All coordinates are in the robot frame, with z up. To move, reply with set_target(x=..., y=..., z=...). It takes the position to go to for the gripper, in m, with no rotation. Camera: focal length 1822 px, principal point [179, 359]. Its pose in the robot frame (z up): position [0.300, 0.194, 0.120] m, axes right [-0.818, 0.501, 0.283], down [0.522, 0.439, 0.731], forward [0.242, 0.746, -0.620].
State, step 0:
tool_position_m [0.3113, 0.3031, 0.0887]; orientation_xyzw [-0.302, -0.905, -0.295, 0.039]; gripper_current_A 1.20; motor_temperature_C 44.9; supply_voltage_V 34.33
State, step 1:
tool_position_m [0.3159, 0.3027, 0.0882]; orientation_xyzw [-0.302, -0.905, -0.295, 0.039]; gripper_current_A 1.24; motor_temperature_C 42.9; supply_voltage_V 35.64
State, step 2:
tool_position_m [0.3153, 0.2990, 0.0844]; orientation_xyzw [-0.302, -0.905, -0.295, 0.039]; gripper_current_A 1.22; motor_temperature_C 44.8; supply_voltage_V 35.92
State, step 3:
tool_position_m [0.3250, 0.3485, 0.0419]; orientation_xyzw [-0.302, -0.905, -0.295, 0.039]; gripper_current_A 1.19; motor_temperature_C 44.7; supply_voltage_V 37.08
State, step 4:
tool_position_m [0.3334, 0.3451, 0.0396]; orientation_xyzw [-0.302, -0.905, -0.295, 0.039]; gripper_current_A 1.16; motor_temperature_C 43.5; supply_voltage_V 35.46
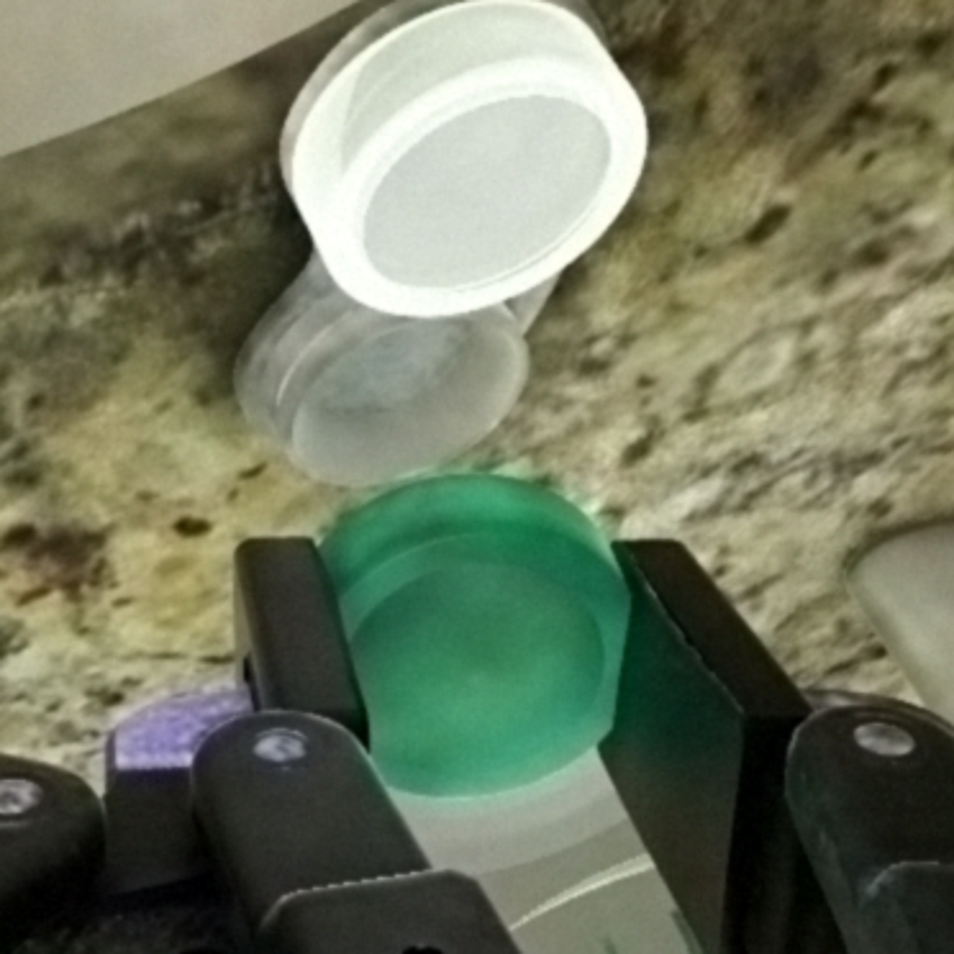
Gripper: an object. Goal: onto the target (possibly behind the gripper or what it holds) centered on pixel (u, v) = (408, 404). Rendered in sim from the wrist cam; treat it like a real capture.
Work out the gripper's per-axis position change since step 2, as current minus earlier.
[0.0181, 0.0461, -0.0448]
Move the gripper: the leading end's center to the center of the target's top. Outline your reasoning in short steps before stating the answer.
Now at [0.3334, 0.3451, 0.0396]
Move by [-0.0042, 0.0018, -0.0240]
x: 0.3334 - 0.0042 = 0.3292
y: 0.3451 + 0.0018 = 0.3469
z: 0.0396 - 0.0240 = 0.0156
So: set_target(x=0.3292, y=0.3469, z=0.0156)
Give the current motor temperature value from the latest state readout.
43.5 C
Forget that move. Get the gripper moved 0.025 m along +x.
set_target(x=0.3584, y=0.3451, z=0.0396)
